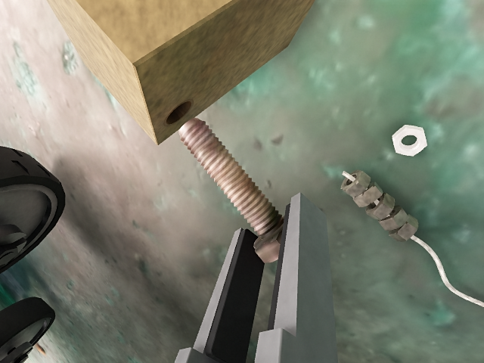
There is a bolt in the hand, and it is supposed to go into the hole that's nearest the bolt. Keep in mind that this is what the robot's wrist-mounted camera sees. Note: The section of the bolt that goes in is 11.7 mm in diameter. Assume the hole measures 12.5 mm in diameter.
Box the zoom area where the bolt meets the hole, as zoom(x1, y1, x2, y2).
zoom(140, 90, 270, 220)
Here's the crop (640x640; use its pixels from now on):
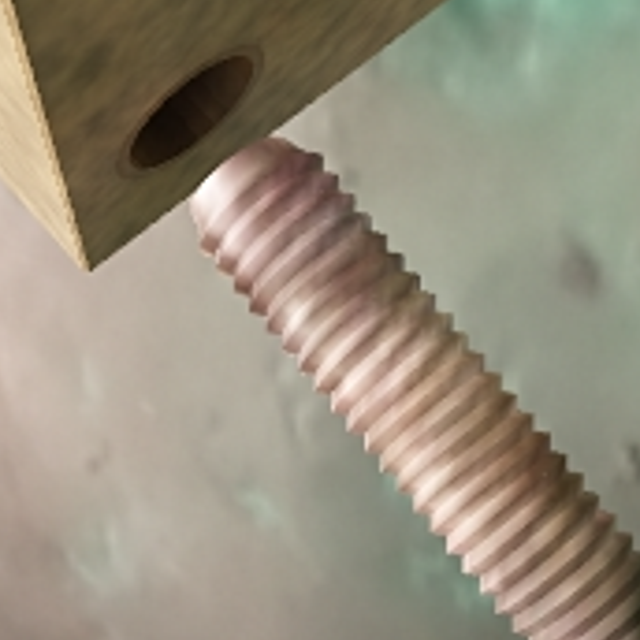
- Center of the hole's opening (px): x=192, y=113
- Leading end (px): x=238, y=175
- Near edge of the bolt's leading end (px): x=224, y=160
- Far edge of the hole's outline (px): x=208, y=132
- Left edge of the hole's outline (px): x=131, y=167
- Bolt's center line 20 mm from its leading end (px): x=405, y=379
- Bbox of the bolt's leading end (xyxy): [185, 131, 289, 218]
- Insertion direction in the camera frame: [-0.67, -0.75, -0.02]
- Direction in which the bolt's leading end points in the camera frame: [-0.63, -0.77, 0.01]
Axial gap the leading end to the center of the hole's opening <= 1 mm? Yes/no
No
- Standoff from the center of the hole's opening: 7 mm
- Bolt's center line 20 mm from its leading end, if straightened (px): x=414, y=372
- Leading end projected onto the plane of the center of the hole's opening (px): x=178, y=108
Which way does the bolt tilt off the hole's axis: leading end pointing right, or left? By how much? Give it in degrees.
Right, 2.4°
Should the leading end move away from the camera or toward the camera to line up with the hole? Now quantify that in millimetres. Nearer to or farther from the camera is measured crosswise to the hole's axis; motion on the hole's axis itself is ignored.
Away, 3 mm
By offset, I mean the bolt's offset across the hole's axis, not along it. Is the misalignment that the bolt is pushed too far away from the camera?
No
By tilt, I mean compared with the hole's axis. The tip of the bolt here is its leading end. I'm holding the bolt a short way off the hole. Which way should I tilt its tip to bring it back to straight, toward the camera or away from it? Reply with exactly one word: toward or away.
toward
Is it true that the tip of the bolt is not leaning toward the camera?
Yes
